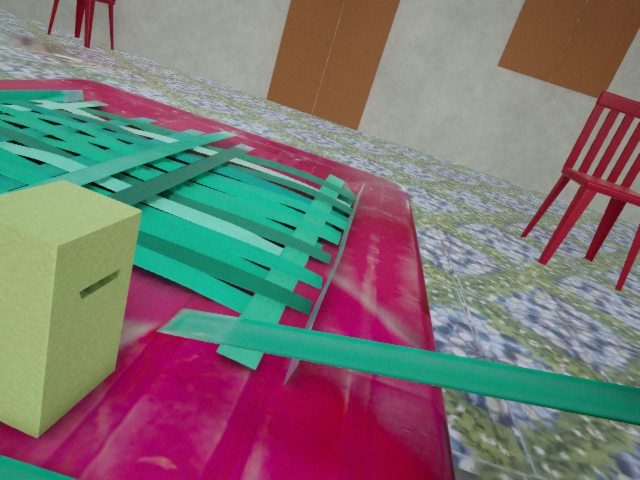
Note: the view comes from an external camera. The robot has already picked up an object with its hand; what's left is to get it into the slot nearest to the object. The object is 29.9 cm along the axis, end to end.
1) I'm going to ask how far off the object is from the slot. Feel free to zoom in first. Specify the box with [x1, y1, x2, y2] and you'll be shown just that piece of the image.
[0, 150, 330, 480]
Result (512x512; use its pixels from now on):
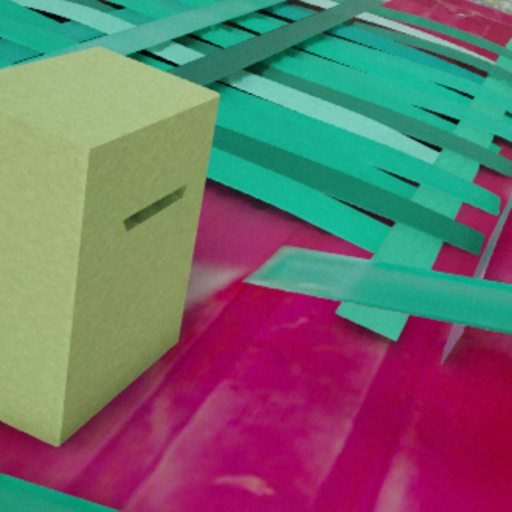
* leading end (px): (262, 263)
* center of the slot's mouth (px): (156, 207)
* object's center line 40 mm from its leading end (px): (459, 300)
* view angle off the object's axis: 61 degrees
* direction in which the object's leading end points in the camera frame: [-0.97, -0.13, 0.22]
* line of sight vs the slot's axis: 62 degrees
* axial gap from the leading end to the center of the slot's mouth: 18.1 mm
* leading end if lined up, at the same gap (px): (246, 244)
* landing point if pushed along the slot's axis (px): (180, 228)
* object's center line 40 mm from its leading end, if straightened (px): (453, 342)
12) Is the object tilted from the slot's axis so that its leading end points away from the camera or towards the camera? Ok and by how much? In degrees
away, 10 degrees
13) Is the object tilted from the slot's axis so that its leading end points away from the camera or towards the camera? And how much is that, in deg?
away, 10 degrees
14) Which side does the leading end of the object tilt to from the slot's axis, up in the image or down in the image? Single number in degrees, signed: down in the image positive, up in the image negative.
11
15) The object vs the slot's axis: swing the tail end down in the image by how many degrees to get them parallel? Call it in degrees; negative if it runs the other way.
11
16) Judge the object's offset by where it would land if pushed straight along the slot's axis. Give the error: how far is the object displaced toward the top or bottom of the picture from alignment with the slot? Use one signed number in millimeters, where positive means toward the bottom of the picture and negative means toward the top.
+2.0 mm
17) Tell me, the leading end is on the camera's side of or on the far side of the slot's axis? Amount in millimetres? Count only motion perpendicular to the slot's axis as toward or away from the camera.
far side, 12.0 mm
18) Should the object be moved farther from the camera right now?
No
